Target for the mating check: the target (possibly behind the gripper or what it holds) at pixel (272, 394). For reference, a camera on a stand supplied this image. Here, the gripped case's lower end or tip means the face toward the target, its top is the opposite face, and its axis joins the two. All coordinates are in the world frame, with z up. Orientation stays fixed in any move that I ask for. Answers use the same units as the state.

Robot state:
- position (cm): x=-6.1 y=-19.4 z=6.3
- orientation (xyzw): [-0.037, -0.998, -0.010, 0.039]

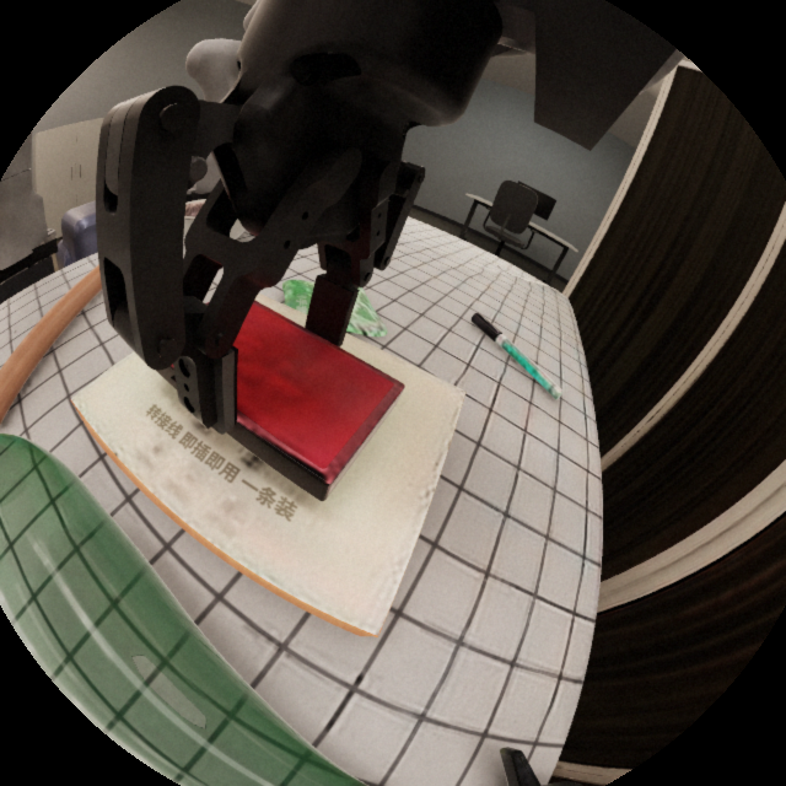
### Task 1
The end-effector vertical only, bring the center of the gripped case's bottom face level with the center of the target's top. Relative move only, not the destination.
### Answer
x=0.0 y=0.0 z=-1.9
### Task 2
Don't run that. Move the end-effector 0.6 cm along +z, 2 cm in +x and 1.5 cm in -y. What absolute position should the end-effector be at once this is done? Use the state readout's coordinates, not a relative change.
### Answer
x=-4.1 y=-20.9 z=6.9
